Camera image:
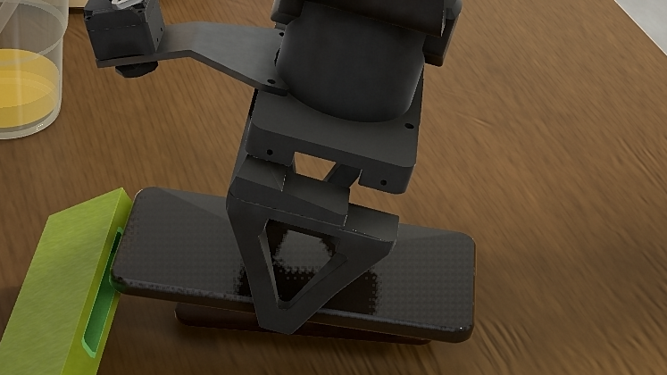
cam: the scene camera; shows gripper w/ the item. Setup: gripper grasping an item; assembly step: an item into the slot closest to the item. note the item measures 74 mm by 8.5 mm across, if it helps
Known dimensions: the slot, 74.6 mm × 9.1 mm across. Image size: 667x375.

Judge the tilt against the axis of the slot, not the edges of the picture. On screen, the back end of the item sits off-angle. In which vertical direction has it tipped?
Down

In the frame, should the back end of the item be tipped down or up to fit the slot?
up

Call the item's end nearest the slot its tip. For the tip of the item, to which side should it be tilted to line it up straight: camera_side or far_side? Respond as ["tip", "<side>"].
["tip", "far_side"]

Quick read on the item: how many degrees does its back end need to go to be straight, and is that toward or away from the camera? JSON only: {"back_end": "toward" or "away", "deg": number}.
{"back_end": "toward", "deg": 17.8}

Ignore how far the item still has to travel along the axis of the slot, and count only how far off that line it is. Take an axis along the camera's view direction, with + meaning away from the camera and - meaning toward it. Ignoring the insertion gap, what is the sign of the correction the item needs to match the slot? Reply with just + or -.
-

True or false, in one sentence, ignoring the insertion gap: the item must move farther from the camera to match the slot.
False, it must not move farther from the camera.
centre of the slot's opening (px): (106, 289)
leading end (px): (122, 235)
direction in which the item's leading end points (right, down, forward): [-0.99, -0.15, -0.01]
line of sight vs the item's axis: 82.2°
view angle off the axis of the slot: 62.5°
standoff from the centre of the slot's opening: 1.7 mm
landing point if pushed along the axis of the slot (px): (119, 237)
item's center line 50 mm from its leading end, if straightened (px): (221, 198)
